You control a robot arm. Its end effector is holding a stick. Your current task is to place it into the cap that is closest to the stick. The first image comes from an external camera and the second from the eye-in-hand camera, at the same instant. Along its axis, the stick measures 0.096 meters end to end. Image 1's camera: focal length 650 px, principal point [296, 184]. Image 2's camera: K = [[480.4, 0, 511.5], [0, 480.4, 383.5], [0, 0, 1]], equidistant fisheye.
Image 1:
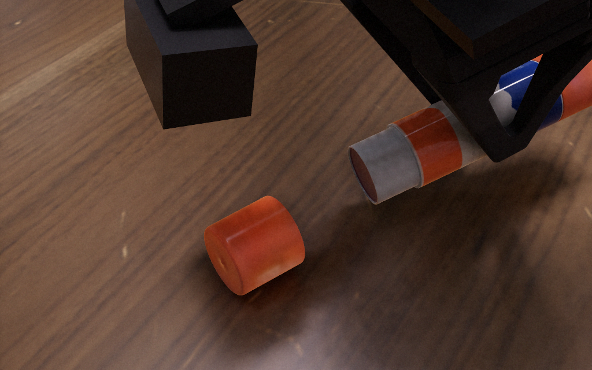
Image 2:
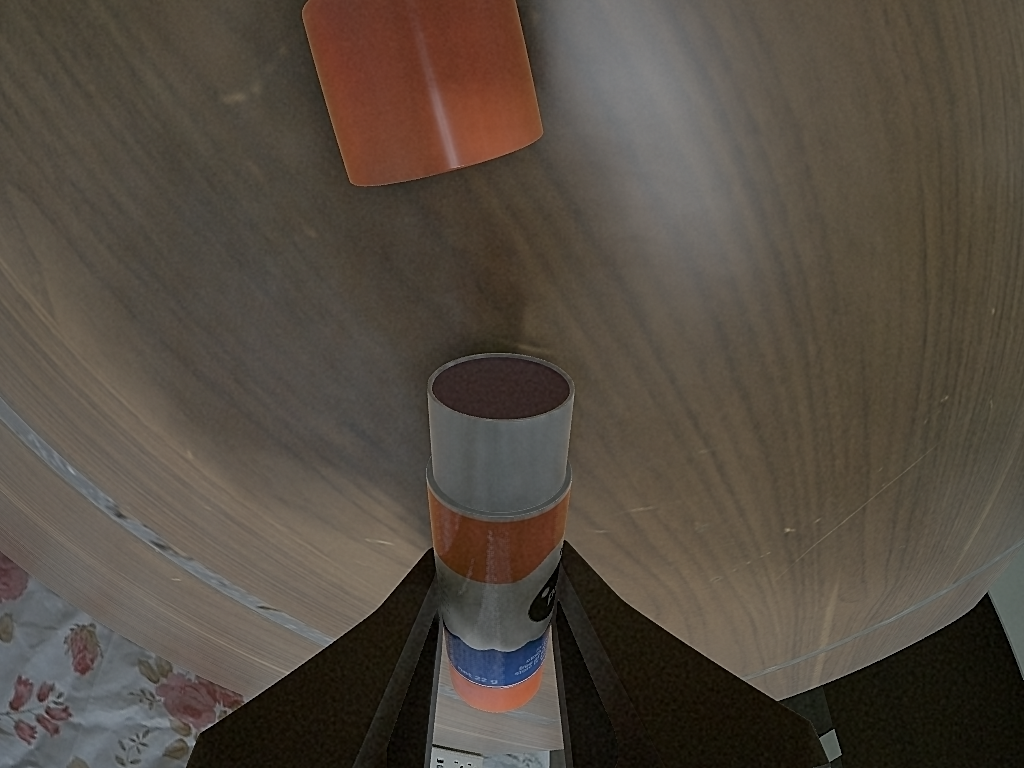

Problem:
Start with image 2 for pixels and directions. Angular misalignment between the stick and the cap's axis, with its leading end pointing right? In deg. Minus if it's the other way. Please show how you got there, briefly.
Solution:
Leading end at [501, 382]
50 mm back along its center line: [497, 579]
If it were straight, that would be at [543, 540]
The difference has a component of 53.0 px left
At about 4.31 px/mm, that's 53.0 / 4.31 = 12.3 mm
Its tail end leans asin(12.3 / 50) = 14° that way, so its leading end points right
So: 14
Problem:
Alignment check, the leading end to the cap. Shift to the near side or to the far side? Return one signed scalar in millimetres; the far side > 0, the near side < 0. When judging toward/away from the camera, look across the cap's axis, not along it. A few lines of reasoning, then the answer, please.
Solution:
Image 2: leading end at [501, 382], cap at [445, 151]
Image 1: leading end at [362, 175], cap at [282, 229]
Let g be the gap along the axis, d the offset away from image 2's camera, and s the offset to the right in image 2
s ≈ -0.6 mm
In image 2 it looks 37.5 mm out along the axis: 0.98 g - 0.18 d = 37.5
In image 1 it looks -3.7 mm across the axis (down is positive): 0.7 d - 0.72 s = -3.7
Solving: g = 37.2 mm, d = -5.9 mm
So: 5.9
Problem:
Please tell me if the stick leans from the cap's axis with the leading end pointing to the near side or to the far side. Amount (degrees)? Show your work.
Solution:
Leading end at [501, 382]
50 mm back along its center line: [497, 579]
If it were straight, that would be at [543, 540]
The difference has a component of 31.6 px to the near side
At about 3.65 px/mm, that's 31.6 / 3.65 = 8.7 mm
Its tail end leans asin(8.7 / 50) = 10° that way, so its leading end points to the far side
So: 10° to the far side
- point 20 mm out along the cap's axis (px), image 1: [326, 206]
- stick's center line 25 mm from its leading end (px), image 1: [420, 148]
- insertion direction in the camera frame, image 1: [-0.81, 0.41, -0.42]
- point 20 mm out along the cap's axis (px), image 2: [476, 274]
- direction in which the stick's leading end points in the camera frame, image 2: [0.03, -0.89, -0.46]
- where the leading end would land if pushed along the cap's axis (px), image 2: [442, 159]
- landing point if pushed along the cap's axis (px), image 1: [281, 218]
